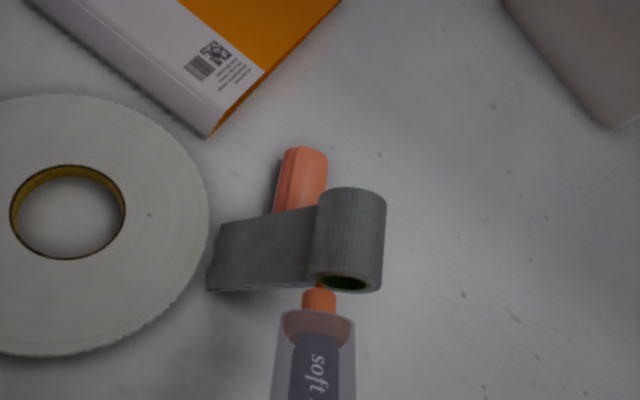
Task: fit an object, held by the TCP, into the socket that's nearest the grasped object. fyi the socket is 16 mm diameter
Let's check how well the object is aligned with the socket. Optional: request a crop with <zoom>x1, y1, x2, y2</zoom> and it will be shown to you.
<zoom>230, 230, 390, 390</zoom>
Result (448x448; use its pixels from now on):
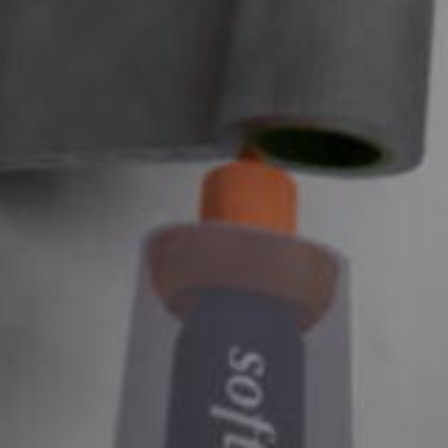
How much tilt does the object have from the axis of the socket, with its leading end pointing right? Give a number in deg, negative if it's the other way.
-4
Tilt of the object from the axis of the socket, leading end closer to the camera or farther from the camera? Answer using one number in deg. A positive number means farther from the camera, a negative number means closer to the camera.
+23
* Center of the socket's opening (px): (318, 149)
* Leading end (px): (252, 146)
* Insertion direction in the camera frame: [0.13, -0.89, 0.44]
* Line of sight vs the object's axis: 52 deg
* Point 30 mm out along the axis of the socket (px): (289, 402)
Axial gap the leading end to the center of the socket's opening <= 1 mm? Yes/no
Yes
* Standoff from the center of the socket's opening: 0.7 mm
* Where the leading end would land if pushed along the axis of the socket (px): (252, 141)
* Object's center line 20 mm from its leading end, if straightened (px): (229, 309)
